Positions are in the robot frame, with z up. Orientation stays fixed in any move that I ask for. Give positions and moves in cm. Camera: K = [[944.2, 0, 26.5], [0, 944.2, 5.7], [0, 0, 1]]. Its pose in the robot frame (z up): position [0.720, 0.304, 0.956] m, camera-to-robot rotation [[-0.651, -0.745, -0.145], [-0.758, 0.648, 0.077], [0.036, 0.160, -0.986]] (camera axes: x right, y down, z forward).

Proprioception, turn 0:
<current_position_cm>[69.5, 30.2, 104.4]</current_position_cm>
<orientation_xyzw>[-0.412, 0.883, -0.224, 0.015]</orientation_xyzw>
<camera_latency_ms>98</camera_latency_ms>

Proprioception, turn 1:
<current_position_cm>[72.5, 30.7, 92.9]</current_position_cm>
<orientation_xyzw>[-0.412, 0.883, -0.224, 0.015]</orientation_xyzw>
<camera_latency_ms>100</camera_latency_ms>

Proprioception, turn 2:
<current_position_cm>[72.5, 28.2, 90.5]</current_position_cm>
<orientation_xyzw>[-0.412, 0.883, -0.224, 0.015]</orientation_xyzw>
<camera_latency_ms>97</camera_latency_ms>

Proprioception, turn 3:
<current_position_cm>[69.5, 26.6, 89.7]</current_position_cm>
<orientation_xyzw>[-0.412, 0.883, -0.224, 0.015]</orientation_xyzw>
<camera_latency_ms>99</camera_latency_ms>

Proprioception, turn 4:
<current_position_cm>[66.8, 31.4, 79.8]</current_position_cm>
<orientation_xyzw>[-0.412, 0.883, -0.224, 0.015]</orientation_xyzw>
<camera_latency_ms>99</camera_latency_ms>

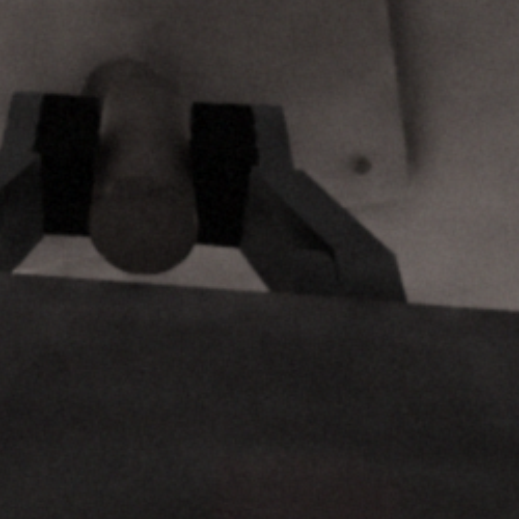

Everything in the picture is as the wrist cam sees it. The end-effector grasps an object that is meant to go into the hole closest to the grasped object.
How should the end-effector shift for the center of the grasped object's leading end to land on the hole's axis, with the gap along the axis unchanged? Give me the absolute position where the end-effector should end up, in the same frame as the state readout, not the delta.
[67.0, 31.6, 79.8]

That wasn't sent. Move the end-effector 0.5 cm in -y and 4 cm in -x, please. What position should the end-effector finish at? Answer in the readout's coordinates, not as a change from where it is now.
[62.8, 30.9, 79.8]

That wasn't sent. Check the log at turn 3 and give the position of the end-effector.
[69.5, 26.6, 89.7]
